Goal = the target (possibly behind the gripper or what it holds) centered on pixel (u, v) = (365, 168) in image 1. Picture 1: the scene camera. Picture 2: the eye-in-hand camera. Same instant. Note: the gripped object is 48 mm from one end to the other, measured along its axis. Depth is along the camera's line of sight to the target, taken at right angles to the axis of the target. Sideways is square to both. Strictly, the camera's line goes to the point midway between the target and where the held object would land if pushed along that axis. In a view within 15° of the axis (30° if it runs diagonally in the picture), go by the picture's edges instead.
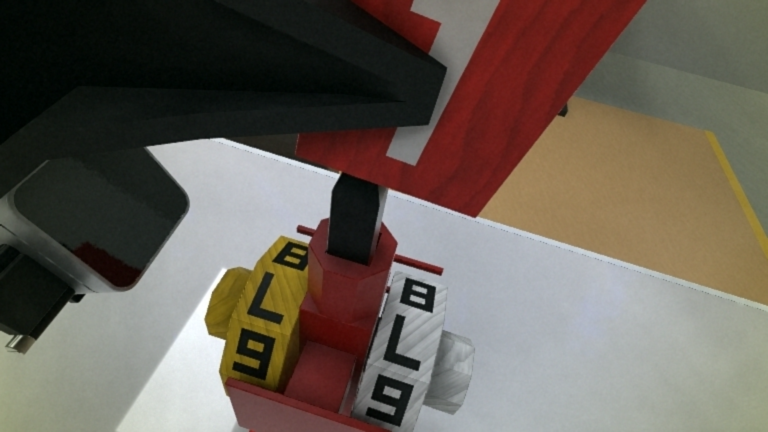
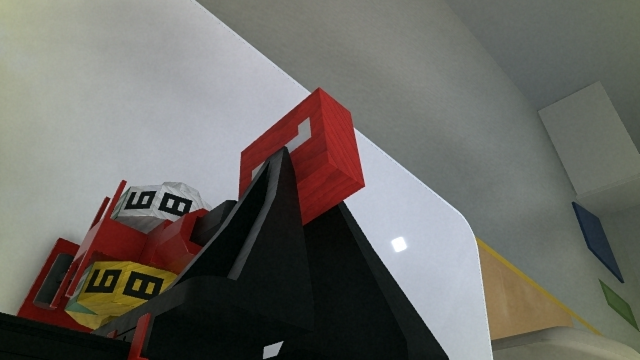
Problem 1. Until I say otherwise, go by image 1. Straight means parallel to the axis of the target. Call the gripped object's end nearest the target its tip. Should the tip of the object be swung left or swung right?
It should be swung right.
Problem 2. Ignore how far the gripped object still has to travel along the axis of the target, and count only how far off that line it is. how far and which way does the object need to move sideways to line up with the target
6.3 mm left
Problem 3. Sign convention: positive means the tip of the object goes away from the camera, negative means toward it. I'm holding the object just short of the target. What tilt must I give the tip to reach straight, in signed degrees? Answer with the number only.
-4
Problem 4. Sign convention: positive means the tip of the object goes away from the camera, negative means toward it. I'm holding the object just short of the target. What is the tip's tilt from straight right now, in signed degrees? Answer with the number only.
4
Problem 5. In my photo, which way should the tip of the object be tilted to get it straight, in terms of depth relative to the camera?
Toward the camera
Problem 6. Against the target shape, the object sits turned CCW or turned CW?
CCW
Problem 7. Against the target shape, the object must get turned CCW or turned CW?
CW
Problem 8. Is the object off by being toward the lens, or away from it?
Toward the lens, 2.4 mm.
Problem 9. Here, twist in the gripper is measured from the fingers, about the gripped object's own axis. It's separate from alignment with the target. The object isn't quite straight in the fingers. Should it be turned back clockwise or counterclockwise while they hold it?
It should be turned back clockwise, 2 degrees.
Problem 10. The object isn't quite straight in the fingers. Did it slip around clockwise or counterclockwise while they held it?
It slipped around counterclockwise, 2 degrees.
